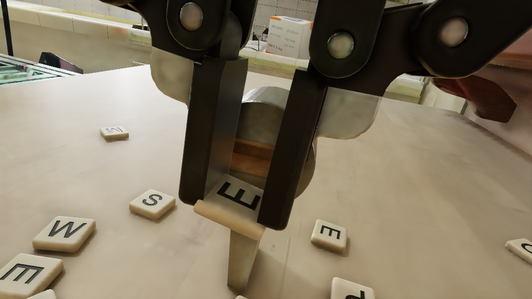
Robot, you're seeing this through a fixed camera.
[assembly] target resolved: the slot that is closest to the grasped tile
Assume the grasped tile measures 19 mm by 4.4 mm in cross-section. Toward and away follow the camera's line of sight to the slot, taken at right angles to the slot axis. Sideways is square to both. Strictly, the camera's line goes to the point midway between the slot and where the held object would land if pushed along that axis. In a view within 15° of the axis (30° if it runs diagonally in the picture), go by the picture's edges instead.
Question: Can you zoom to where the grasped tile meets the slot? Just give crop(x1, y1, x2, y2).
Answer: crop(140, 100, 300, 260)
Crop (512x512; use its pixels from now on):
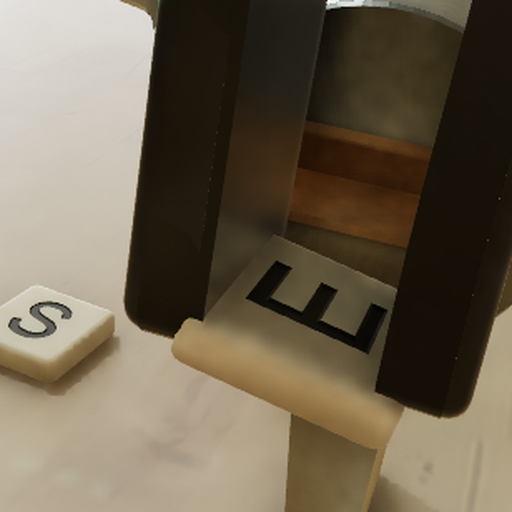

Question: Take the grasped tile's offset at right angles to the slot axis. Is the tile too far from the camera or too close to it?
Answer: Too far from the camera, by 3.4 mm.

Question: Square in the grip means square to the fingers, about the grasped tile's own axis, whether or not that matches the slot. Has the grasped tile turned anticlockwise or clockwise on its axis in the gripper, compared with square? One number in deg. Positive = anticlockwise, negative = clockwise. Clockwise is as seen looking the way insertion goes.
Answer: -9.5

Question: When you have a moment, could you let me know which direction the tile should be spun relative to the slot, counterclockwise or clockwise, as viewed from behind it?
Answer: Counterclockwise

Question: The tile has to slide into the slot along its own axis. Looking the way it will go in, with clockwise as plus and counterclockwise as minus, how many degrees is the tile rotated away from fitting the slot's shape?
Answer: +11.5°

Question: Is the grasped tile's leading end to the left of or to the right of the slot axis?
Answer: Right

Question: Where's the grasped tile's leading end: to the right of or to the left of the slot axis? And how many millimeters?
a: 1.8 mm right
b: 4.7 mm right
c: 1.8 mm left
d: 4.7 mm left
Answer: a

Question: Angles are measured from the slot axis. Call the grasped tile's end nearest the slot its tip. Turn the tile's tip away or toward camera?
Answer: toward

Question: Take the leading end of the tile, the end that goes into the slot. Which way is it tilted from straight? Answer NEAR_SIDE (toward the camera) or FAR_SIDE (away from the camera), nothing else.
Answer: FAR_SIDE
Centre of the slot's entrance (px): x=372, y=188
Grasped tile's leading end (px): x=341, y=282
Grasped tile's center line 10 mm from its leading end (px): x=313, y=330
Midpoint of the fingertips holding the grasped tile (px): x=321, y=324
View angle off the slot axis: 26.9 degrees
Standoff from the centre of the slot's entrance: 13.8 mm
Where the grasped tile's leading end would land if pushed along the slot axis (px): x=373, y=221
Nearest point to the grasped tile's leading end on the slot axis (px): x=339, y=245
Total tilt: 4.6 degrees
